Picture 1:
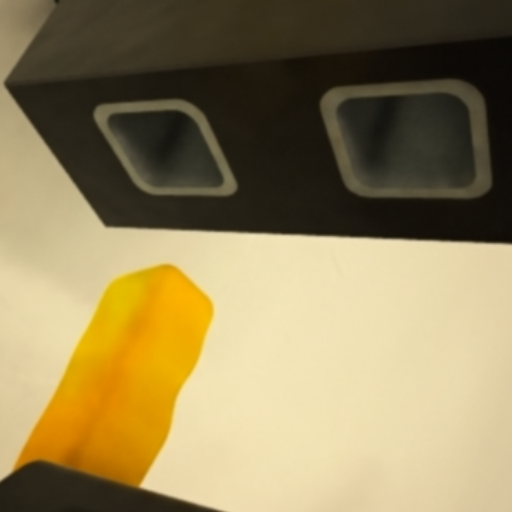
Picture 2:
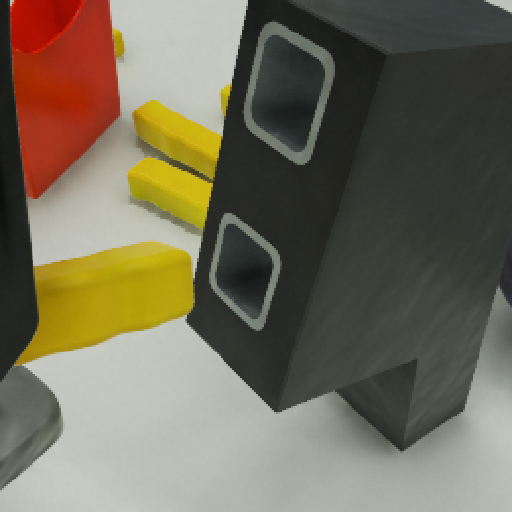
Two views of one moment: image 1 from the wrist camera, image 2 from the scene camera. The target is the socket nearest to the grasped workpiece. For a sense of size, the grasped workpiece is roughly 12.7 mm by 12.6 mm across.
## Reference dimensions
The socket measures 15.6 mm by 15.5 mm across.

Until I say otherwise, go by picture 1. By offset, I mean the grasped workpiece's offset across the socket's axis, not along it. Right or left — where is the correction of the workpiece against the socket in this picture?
Left

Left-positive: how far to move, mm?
9 mm

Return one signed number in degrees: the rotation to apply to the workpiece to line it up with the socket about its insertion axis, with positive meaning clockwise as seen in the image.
21

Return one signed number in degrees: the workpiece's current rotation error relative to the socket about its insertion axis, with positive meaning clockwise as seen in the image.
-21
